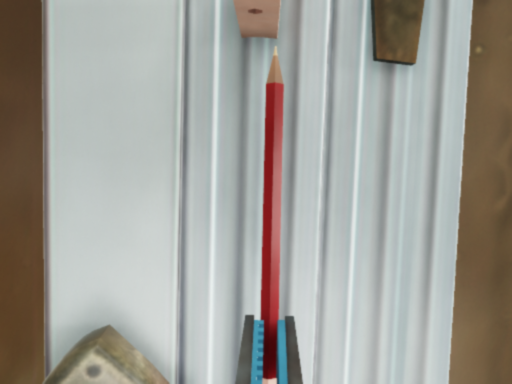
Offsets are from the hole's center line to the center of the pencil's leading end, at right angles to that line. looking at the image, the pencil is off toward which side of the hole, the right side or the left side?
the right side
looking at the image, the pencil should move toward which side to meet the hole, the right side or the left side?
the left side
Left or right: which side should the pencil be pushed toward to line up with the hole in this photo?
left
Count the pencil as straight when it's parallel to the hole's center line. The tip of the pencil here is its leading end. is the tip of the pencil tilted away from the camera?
yes
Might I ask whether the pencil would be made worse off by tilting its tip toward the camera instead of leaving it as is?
No
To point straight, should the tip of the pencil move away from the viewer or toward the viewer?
toward
